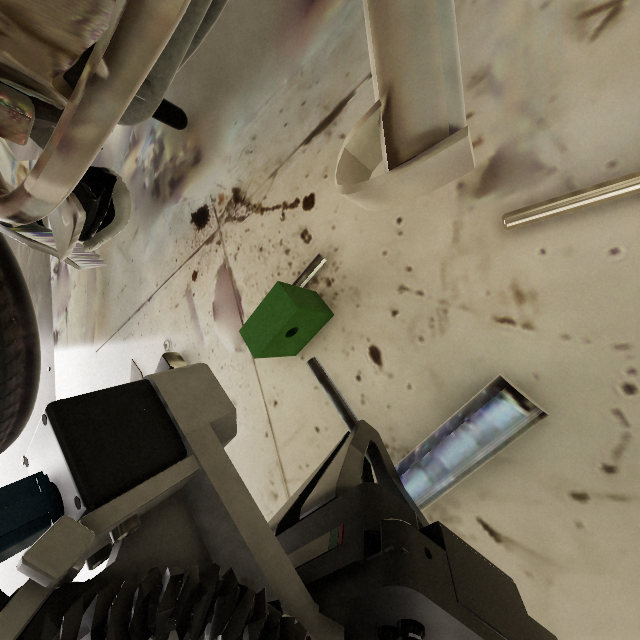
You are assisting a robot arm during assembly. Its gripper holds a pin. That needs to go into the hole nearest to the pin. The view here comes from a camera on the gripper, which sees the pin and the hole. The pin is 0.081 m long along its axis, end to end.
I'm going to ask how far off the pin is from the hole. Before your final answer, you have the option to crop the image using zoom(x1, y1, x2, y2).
zoom(250, 310, 350, 410)
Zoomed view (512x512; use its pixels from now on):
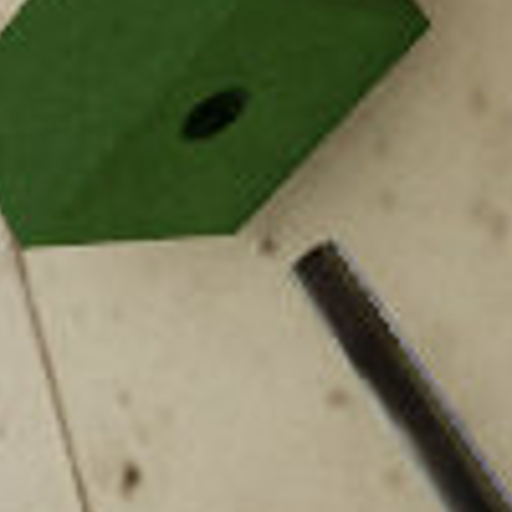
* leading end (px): (314, 259)
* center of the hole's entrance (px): (215, 115)
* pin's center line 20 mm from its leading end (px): (392, 378)
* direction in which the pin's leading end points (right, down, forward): [-0.54, -0.73, 0.42]
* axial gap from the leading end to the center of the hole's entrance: 27.1 mm
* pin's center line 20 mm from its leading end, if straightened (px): (394, 377)
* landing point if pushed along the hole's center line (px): (217, 115)
